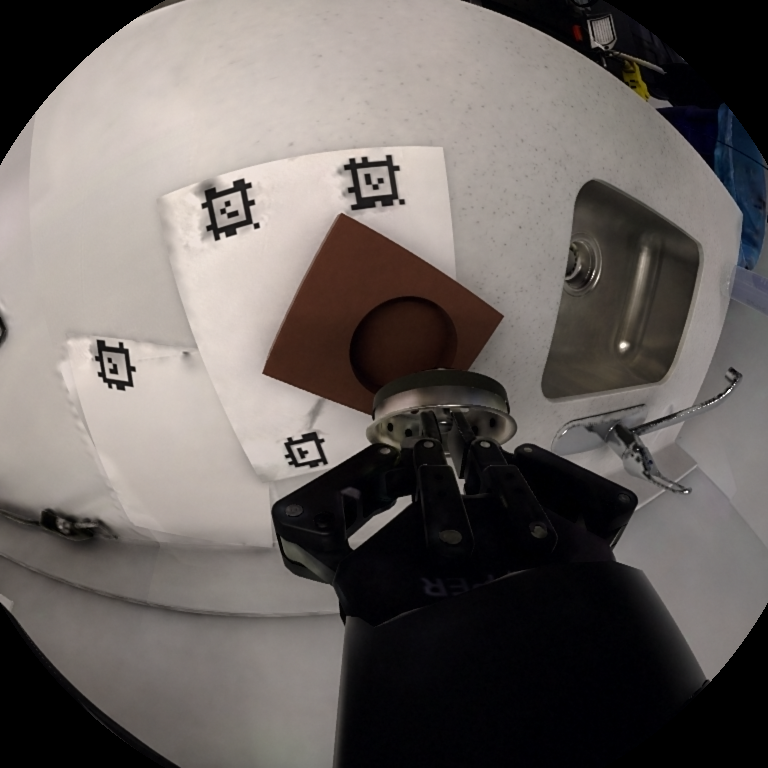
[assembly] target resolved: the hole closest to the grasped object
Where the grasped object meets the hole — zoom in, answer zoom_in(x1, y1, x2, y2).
zoom_in(290, 290, 550, 550)
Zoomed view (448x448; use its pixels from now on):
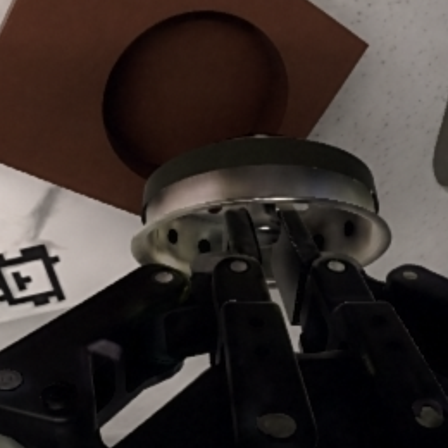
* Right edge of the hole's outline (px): (288, 99)
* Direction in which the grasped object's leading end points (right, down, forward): [0.04, -0.87, 0.49]
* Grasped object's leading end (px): (257, 166)
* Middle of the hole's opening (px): (199, 105)
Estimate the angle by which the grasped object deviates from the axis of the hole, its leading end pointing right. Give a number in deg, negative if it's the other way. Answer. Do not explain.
+12.6
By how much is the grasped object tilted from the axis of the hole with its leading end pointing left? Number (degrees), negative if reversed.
-12.6
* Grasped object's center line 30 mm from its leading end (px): (261, 250)
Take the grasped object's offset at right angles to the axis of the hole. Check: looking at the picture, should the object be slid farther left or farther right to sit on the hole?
Farther left
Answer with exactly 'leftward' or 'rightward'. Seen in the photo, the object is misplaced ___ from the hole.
rightward
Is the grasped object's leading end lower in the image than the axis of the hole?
Yes
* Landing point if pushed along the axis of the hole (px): (219, 113)
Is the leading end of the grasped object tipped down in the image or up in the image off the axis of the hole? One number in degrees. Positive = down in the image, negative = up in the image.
-30.8
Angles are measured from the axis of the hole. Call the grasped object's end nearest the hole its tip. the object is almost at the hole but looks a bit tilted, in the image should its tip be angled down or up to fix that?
its tip should be angled down.
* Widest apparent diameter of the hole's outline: 192 px
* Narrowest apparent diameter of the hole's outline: 170 px
